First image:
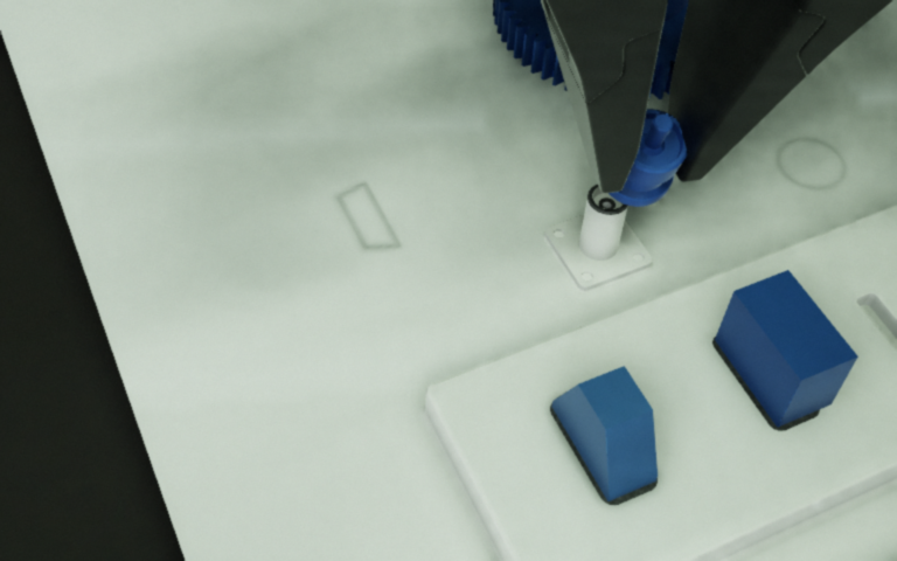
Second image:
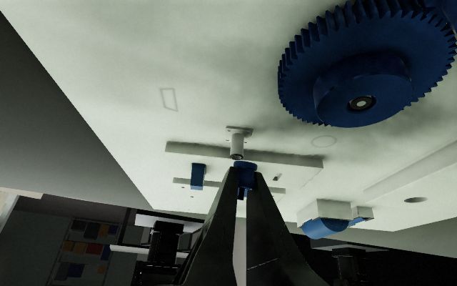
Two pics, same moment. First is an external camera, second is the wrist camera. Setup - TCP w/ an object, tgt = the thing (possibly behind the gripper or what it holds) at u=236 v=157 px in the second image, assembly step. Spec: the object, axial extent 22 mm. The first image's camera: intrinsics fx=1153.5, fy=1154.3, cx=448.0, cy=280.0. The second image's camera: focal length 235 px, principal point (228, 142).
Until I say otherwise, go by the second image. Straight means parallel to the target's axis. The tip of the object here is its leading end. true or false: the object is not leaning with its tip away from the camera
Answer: true
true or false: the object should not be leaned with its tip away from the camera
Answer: false
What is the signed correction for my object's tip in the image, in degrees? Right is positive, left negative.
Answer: -6°
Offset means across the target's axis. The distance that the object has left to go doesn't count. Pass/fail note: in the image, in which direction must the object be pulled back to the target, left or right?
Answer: Left
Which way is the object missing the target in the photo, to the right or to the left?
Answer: It's missing it to the right.
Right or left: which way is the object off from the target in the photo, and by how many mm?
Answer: Right, 5.9 mm
